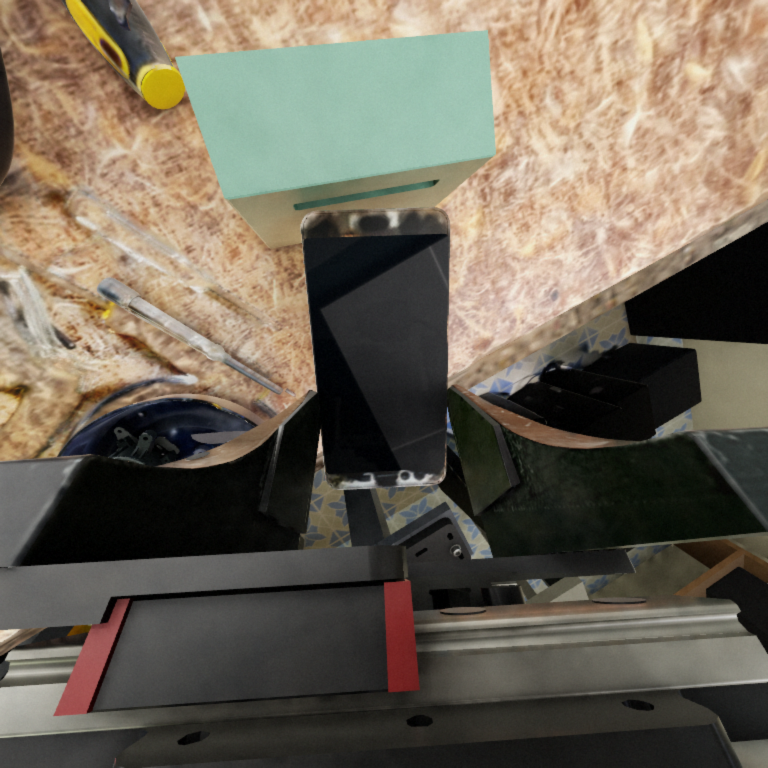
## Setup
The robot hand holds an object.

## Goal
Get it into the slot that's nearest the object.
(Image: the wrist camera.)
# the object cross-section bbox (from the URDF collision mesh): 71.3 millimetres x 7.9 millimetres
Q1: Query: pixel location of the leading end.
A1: (375, 210)
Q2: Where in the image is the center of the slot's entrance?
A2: (368, 194)
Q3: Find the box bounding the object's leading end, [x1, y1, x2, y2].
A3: [306, 205, 442, 215]
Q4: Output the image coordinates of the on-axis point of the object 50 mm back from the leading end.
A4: (379, 318)
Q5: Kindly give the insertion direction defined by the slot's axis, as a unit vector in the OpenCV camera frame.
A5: [-0.21, -0.92, -0.32]
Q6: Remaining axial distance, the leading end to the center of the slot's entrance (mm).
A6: 8.6 mm
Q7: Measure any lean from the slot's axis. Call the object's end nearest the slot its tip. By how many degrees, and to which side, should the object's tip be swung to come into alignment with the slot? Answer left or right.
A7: 10 degrees, left
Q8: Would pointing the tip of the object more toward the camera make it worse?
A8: No
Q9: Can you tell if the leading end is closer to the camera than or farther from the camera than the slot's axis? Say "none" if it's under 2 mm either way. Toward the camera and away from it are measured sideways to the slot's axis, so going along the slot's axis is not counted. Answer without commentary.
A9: closer
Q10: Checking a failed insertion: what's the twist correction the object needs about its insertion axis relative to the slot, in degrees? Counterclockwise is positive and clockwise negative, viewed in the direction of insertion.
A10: -11°
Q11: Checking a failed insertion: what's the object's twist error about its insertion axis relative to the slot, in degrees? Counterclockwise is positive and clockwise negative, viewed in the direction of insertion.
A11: 11°
